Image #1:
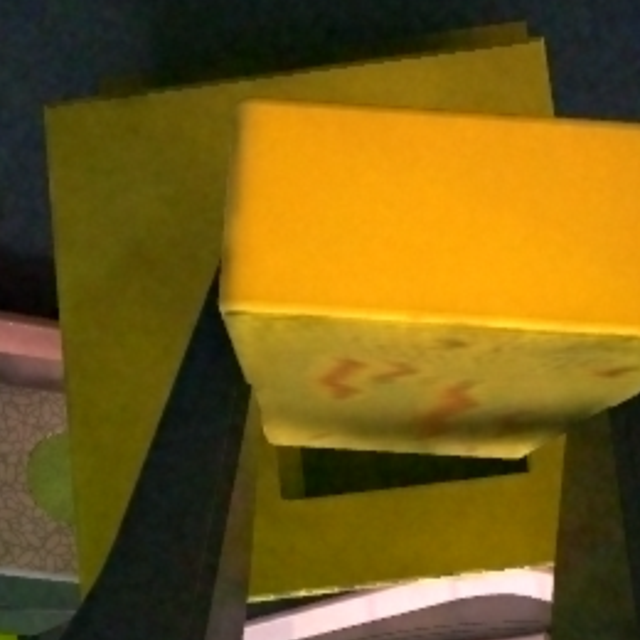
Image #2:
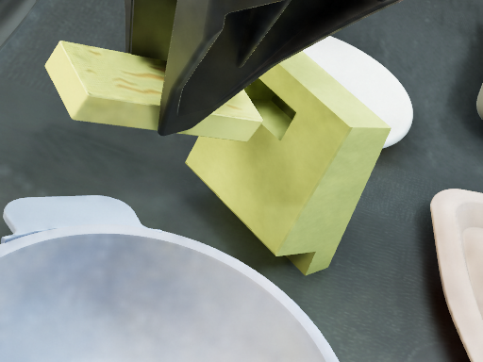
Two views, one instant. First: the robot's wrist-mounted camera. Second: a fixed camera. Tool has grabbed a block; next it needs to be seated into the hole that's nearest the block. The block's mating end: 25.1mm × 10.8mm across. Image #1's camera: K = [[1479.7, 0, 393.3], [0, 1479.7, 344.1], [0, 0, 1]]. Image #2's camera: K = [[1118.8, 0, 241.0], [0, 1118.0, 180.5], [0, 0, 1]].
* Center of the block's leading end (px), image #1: [397, 397]
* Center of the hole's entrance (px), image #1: [400, 427]
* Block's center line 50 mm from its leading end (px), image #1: [439, 309]
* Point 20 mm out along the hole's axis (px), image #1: [385, 404]
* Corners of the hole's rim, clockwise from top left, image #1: [269, 384], [518, 354], [533, 471], [281, 501]
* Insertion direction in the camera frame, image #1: [0.07, 0.16, 0.98]
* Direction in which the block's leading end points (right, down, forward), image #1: [-0.05, 0.15, 0.99]
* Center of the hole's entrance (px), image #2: [265, 105]
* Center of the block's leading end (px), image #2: [240, 107]
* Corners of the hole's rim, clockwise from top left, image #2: [250, 70], [296, 112], [280, 141], [235, 98]
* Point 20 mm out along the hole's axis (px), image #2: [228, 104]
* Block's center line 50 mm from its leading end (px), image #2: [130, 89]
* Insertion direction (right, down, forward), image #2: [0.66, -0.03, 0.75]
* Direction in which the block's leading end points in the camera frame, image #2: [0.72, 0.07, 0.69]
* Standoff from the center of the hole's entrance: 11.7 mm
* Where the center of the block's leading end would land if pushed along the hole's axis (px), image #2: [261, 108]
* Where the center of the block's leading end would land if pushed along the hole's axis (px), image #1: [405, 411]
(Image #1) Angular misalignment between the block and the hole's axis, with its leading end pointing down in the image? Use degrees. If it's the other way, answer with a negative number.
-1
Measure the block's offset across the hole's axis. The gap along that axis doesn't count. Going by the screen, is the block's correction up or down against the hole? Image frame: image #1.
The correction is down on the screen.
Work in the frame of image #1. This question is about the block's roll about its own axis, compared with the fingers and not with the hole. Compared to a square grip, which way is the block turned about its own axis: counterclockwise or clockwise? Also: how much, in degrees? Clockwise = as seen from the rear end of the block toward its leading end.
Counterclockwise, 1 degree
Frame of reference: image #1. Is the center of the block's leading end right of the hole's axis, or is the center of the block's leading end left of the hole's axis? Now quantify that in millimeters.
Right, 0.5 mm
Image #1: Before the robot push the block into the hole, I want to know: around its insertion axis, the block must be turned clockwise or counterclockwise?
Counterclockwise
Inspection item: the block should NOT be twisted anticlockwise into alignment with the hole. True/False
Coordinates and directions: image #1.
False
